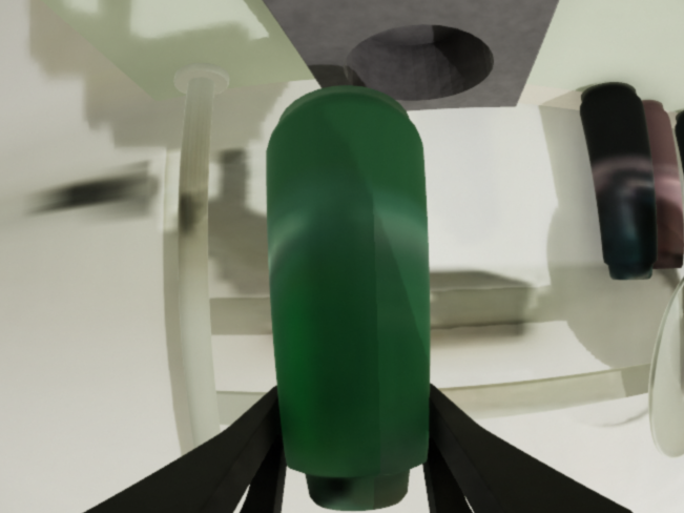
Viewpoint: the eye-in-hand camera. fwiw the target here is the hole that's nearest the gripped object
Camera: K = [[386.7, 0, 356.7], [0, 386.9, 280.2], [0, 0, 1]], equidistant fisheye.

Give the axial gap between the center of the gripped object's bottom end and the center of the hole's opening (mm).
24.6
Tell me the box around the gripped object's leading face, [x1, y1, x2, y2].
[277, 85, 410, 171]
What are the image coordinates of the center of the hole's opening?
[419, 68]
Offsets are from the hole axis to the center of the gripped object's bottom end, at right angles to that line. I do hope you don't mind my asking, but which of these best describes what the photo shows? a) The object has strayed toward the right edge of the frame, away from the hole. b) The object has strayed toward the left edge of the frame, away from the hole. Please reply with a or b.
b
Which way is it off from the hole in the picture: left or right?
Left
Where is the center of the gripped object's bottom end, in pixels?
[344, 133]
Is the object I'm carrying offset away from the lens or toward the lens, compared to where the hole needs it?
It's offset away from the lens.
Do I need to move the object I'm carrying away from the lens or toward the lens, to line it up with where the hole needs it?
I need to move it toward the lens.
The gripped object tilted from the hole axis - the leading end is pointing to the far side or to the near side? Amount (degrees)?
18° to the far side
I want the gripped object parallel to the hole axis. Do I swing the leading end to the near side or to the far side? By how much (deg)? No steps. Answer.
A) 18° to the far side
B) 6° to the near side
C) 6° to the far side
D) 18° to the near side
D
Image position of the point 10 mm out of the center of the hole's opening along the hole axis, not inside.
[421, 91]
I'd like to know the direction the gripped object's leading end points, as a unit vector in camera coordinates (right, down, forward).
[-0.04, -0.95, 0.32]
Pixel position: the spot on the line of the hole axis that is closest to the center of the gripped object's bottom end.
[425, 126]
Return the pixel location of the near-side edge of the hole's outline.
[424, 24]
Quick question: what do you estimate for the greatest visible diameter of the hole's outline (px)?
150
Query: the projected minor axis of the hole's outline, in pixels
75
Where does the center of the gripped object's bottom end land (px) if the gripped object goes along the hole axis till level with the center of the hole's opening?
[342, 76]
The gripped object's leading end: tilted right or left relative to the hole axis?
left
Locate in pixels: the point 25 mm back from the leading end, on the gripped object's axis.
[346, 191]
